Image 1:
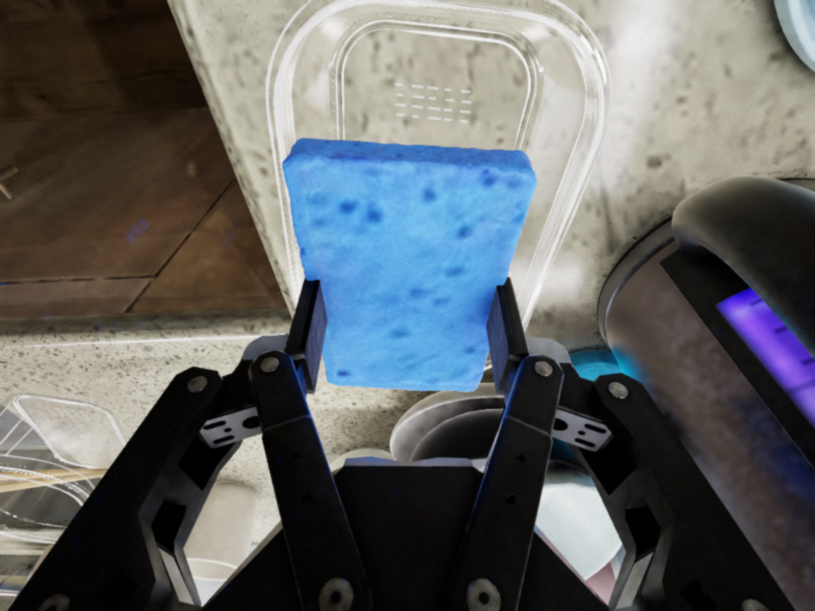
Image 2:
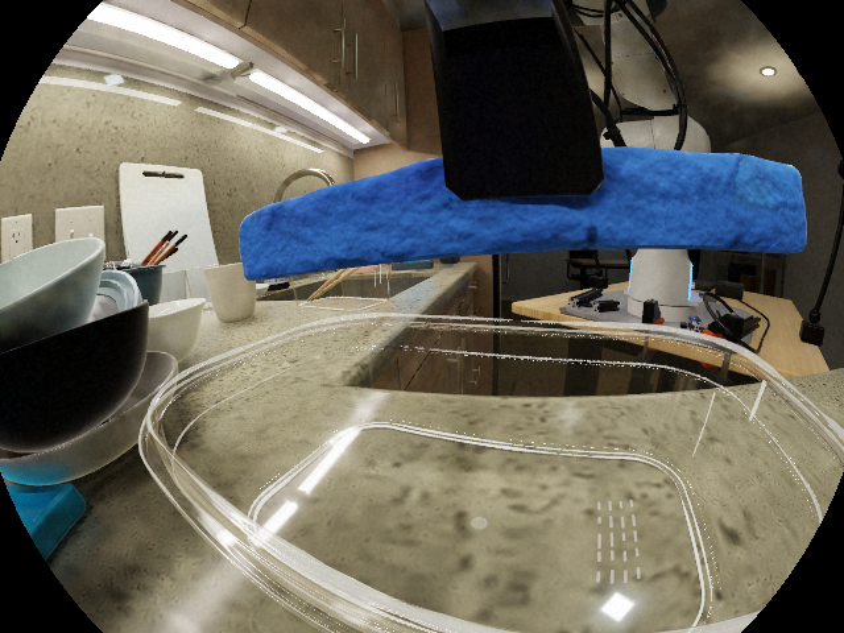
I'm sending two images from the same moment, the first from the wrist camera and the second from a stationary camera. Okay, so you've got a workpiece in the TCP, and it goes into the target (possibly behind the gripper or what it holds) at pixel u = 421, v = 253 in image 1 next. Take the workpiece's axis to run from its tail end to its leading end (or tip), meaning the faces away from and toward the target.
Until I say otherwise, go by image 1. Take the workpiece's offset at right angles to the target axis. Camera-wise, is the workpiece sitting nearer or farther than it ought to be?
nearer

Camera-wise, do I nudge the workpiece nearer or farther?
farther

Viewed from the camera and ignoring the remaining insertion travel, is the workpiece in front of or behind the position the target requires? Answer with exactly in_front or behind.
in_front

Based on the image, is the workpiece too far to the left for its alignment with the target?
Yes

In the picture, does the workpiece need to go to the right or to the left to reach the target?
It needs to go to the right.

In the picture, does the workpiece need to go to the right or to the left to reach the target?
It needs to go to the right.

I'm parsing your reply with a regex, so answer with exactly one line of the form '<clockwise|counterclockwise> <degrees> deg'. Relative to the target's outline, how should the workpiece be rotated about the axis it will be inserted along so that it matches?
clockwise 3.3 deg

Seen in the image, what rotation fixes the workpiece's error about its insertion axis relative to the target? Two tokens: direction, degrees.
clockwise 3.3

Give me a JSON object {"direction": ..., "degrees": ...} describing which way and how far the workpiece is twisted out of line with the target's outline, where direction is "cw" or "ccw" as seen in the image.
{"direction": "ccw", "degrees": 3.3}

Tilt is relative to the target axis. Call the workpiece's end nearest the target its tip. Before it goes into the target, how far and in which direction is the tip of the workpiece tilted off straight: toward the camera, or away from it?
3.1° toward the camera

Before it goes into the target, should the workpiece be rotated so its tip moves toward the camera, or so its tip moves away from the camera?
It should be rotated so its tip moves away from the camera.
